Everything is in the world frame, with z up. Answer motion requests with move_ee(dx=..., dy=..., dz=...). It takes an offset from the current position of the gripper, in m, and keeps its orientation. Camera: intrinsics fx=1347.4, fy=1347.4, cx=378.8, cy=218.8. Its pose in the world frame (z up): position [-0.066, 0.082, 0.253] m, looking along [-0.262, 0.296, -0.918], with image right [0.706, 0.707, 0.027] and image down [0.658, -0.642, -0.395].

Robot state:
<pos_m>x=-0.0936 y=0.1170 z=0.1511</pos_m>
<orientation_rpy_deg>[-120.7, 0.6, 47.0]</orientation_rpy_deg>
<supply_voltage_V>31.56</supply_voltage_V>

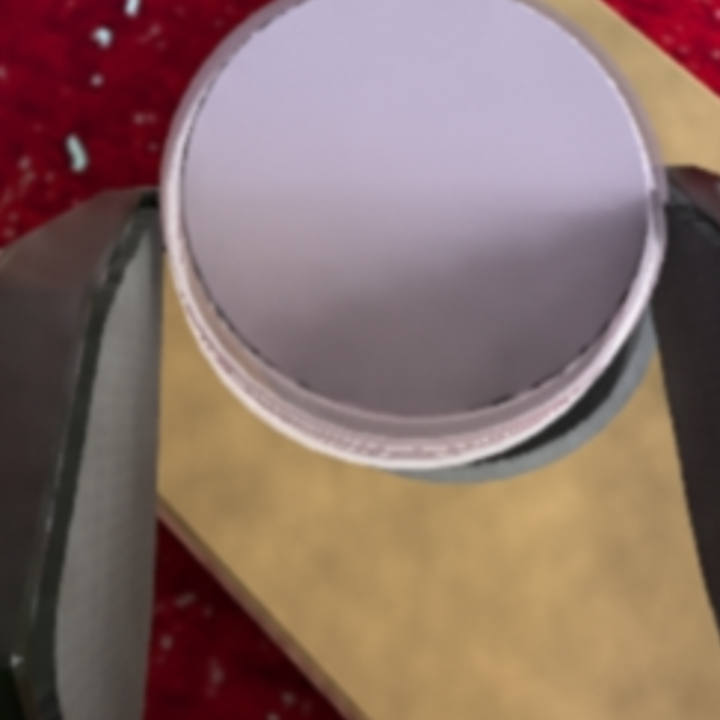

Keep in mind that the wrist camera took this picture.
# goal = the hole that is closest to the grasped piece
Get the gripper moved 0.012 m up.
move_ee(dx=0.0000, dy=0.0000, dz=0.0120)
